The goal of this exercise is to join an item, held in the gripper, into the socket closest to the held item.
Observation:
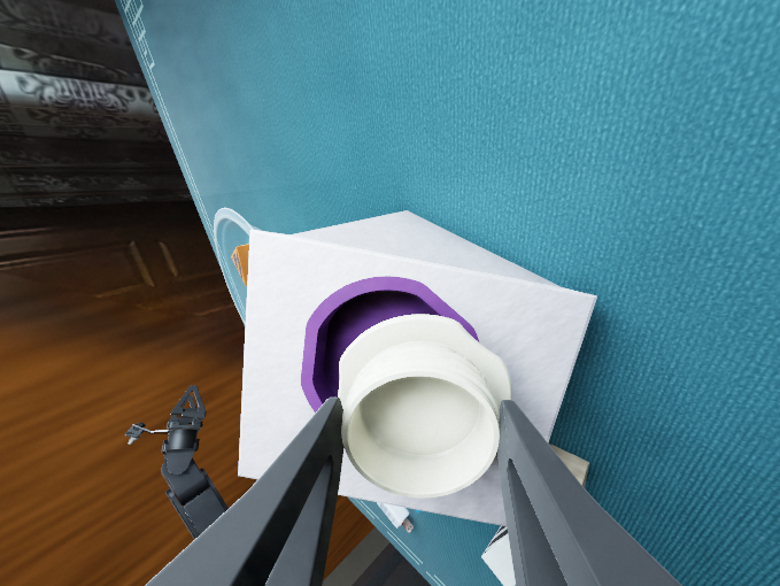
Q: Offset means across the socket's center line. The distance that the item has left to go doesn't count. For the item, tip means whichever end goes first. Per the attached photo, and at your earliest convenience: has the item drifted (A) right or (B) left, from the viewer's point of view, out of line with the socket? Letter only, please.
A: A
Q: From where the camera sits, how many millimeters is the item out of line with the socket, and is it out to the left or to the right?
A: 13.9 mm, to the right
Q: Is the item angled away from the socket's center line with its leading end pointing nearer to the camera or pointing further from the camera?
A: Nearer
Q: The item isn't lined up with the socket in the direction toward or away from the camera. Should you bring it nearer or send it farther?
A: Nearer
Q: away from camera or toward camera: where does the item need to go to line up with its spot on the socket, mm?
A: toward camera, 1.1 mm
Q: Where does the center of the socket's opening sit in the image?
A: [389, 370]
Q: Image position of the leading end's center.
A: [421, 397]
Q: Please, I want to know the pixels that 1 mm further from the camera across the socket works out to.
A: 2.3
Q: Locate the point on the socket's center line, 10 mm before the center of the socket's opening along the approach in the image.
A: [386, 380]
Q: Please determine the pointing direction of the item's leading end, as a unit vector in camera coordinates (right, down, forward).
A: [0.03, -0.35, 0.94]
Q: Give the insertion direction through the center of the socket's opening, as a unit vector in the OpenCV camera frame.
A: [0.04, -0.24, 0.97]
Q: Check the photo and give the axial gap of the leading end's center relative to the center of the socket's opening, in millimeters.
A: 16.0
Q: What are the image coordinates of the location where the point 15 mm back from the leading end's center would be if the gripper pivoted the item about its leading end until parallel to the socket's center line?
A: [419, 419]
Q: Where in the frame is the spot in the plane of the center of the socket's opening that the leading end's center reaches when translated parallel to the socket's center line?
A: [422, 379]
